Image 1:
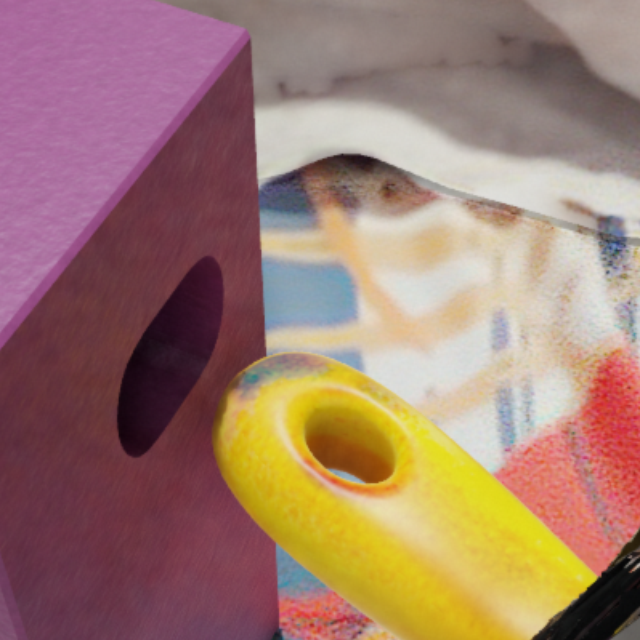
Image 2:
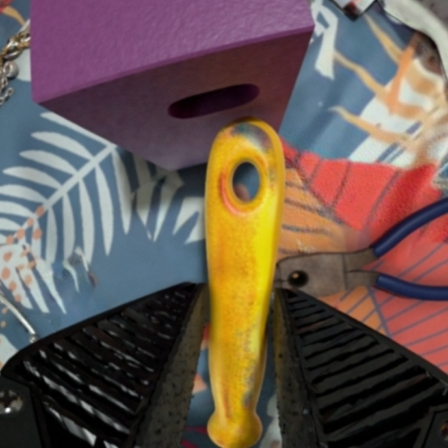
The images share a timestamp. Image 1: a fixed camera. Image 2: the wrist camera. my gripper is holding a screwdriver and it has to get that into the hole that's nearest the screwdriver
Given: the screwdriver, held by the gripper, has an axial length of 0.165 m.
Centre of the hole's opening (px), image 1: (173, 356)
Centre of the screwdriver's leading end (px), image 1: (233, 383)
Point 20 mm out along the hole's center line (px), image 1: (362, 427)
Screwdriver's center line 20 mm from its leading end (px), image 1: (374, 499)
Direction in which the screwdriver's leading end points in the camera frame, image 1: [-0.74, -0.57, 0.36]
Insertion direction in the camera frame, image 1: [-0.91, -0.32, 0.25]
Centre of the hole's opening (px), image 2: (214, 102)
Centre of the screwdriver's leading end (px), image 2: (249, 115)
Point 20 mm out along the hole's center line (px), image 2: (236, 192)
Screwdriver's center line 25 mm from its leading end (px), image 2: (243, 218)
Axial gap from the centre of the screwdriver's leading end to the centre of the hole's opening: 2.0 mm
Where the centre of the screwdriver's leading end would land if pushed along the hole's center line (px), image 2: (247, 108)
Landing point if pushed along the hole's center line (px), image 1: (216, 376)

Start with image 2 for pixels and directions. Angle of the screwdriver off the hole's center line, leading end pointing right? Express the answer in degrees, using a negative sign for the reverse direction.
18.0

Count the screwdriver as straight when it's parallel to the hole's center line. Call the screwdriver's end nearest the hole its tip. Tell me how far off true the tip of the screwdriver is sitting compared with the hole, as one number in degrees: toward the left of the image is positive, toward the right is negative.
-18.0°

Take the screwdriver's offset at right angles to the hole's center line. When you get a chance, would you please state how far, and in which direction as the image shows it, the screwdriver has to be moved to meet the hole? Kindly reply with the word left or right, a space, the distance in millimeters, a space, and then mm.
left 7.1 mm

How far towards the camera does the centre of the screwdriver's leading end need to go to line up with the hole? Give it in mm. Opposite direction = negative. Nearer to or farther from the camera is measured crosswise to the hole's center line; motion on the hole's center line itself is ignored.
11.7

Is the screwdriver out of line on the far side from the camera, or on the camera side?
On the far side from the camera, 11.7 mm.

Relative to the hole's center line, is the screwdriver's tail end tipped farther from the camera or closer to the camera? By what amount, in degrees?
4.2° farther

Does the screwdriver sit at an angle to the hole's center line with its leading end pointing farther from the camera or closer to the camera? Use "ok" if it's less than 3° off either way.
Closer
